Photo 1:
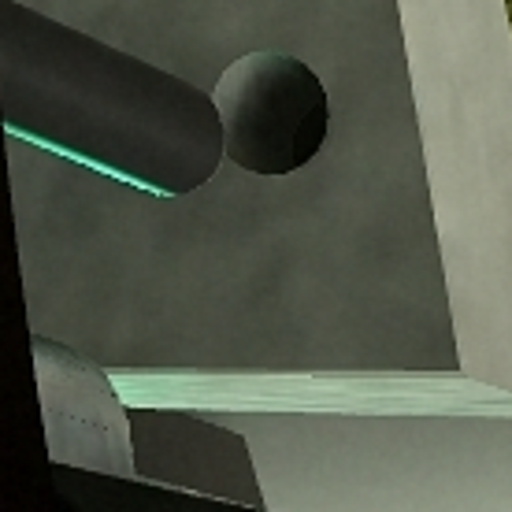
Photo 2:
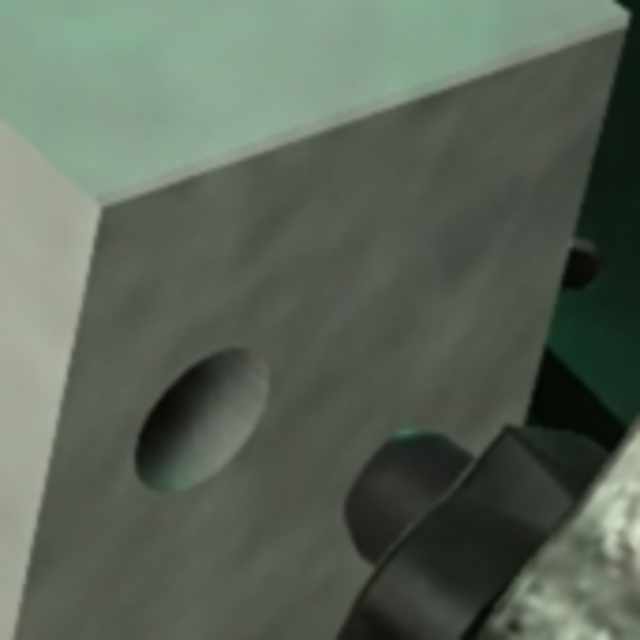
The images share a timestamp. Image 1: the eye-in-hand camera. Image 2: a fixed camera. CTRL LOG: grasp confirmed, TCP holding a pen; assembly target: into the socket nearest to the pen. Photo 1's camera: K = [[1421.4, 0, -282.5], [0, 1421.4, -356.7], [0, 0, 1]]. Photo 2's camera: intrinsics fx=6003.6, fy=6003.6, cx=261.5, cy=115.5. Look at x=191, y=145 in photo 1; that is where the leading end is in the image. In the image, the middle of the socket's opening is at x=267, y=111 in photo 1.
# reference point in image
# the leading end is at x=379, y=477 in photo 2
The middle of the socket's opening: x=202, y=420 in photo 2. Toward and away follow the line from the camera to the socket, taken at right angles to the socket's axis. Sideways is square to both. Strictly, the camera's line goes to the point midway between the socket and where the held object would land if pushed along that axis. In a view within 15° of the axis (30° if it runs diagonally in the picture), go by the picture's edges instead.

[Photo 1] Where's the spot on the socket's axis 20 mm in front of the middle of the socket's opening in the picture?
x=158, y=54
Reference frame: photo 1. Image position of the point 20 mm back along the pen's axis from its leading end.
x=15, y=68
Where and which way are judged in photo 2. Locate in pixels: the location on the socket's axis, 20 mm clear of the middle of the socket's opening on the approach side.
x=409, y=602
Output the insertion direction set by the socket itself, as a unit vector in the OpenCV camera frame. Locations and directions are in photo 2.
[-0.64, -0.53, 0.56]
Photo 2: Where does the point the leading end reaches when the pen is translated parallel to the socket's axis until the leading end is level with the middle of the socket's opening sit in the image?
x=222, y=342
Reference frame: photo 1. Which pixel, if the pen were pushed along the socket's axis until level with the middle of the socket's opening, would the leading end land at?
x=273, y=182
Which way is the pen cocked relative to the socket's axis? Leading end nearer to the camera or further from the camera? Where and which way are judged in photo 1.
nearer
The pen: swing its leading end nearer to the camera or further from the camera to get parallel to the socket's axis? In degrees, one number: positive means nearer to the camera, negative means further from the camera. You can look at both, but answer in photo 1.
-12.9
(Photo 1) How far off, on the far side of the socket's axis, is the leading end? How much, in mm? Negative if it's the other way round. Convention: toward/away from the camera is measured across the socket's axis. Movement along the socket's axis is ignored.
-2.8
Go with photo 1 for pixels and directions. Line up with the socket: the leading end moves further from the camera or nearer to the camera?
further
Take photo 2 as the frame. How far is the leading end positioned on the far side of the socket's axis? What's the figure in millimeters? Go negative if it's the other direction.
-4.1
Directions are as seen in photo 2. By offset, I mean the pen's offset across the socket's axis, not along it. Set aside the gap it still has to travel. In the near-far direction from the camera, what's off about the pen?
It's too near the camera.
